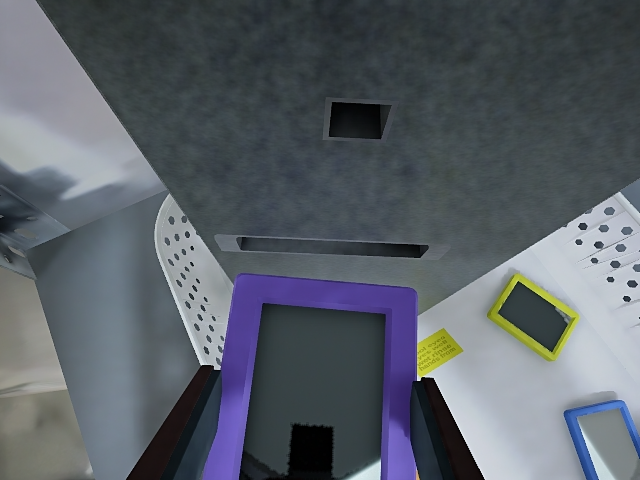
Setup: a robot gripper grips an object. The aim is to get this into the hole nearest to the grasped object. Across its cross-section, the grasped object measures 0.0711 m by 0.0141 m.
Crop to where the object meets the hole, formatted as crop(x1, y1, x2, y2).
crop(140, 150, 470, 480)
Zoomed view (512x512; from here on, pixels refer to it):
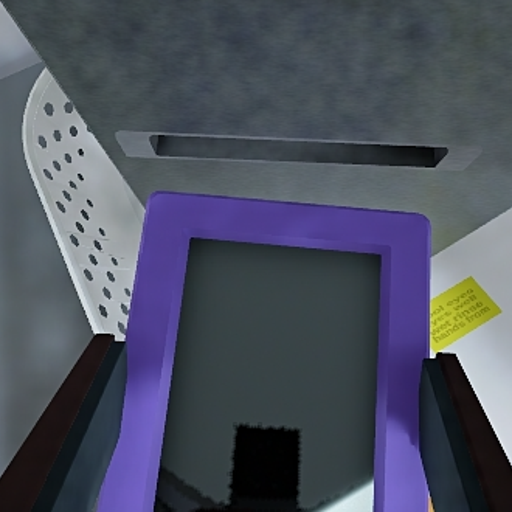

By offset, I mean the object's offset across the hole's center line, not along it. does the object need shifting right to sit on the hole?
yes

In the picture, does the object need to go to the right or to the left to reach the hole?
It needs to go to the right.

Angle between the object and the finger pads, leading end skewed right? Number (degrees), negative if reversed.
2

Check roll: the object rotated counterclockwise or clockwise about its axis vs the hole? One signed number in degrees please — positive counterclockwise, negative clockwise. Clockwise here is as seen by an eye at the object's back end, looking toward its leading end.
2

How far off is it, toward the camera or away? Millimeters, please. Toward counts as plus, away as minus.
-8.5 mm

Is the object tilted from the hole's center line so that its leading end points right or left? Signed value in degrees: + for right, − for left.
3

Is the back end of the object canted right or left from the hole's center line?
Left

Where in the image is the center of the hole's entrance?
(298, 151)

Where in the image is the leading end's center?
(288, 205)

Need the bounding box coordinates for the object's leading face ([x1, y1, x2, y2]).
[147, 186, 432, 222]

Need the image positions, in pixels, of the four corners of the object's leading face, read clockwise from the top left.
(147, 186), (432, 211), (419, 222), (157, 199)

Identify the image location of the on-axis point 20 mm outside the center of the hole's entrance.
(296, 231)

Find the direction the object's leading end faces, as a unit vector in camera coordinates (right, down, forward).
[0.09, -0.94, 0.33]

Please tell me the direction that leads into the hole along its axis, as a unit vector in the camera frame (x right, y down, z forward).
[0.03, -0.94, 0.34]

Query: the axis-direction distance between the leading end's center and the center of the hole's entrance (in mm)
11.6 mm

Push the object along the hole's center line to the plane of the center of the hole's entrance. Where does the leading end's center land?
(290, 162)
